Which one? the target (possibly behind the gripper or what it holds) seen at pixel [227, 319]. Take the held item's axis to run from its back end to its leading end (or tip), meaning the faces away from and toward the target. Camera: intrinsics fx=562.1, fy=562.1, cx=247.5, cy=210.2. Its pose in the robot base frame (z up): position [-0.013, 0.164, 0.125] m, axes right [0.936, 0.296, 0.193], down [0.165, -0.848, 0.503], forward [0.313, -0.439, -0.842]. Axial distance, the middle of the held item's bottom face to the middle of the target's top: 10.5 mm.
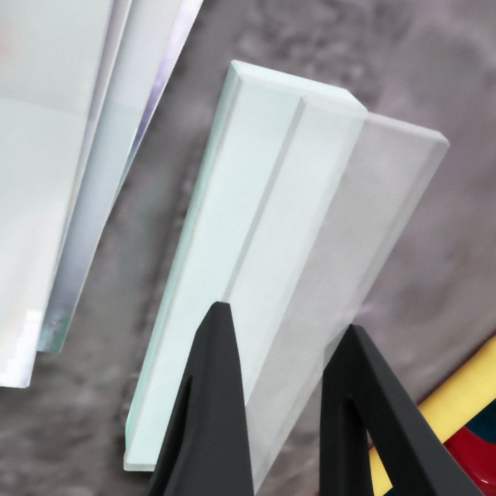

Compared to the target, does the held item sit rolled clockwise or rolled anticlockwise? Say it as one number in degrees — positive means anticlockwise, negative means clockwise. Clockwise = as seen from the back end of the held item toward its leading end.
-1
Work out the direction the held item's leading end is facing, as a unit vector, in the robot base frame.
[0.06, 0.05, -1.00]
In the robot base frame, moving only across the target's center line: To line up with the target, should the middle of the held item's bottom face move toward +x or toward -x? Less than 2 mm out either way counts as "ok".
-x
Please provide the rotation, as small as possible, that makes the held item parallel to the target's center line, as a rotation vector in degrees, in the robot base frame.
[-3, 3, 0]
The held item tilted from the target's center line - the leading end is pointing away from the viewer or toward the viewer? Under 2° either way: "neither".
neither
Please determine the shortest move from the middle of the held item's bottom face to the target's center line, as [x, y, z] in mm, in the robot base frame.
[-7.3, -4.1, 0.0]
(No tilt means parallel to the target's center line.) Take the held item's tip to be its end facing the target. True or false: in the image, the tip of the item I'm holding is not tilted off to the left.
True
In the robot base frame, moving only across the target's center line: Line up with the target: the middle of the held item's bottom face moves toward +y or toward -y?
-y
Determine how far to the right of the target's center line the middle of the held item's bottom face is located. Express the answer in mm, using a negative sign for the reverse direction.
+8
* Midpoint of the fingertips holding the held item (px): [280, 324]
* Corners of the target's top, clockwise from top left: [242, 77], [370, 110], [217, 473], [121, 472]
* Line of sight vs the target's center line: 42°
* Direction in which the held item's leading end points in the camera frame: [-0.13, -0.54, 0.83]
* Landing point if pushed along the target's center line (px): [259, 309]
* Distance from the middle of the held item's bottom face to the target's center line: 8 mm
